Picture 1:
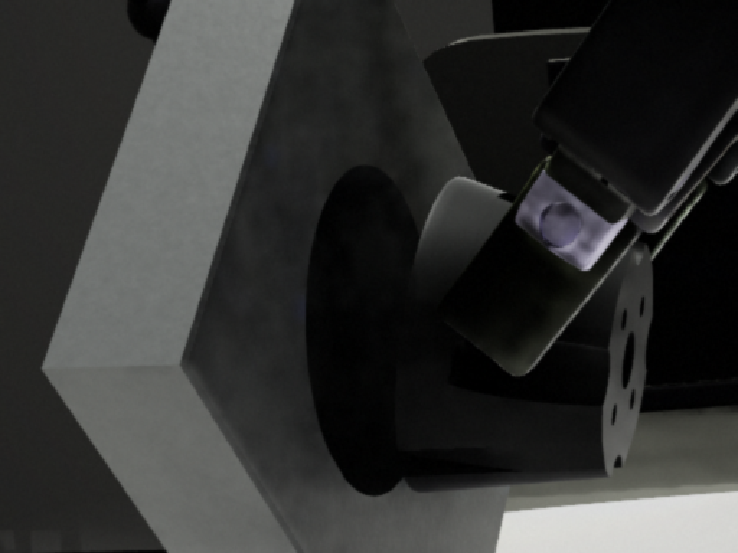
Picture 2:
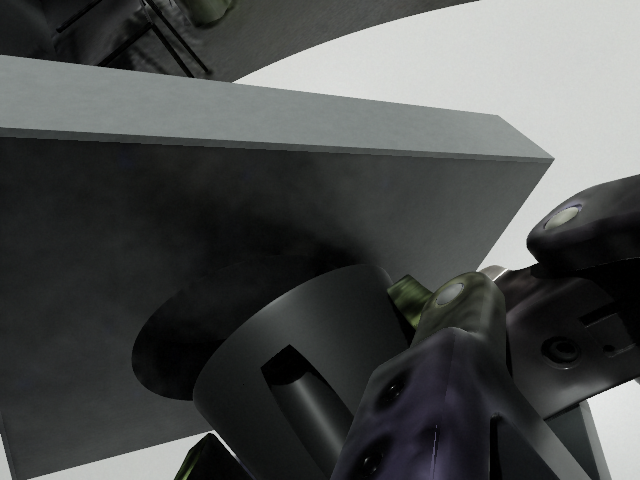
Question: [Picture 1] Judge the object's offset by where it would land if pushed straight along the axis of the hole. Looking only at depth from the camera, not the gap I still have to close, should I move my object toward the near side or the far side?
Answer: Toward the near side.
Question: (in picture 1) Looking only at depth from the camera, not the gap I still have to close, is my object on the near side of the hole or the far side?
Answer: It's on the far side.
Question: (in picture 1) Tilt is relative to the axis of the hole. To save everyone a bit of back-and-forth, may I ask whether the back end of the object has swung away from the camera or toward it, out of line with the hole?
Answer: Away
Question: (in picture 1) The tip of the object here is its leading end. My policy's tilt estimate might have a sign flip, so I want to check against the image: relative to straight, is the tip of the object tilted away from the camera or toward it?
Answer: The tip is tilted toward the camera.
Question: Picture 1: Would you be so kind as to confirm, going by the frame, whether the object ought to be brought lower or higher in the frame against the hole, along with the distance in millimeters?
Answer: Higher, 1.3 mm
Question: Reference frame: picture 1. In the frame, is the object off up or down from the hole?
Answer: down
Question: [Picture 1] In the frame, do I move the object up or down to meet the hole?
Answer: up
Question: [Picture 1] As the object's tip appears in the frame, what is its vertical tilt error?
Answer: Tip tilted up
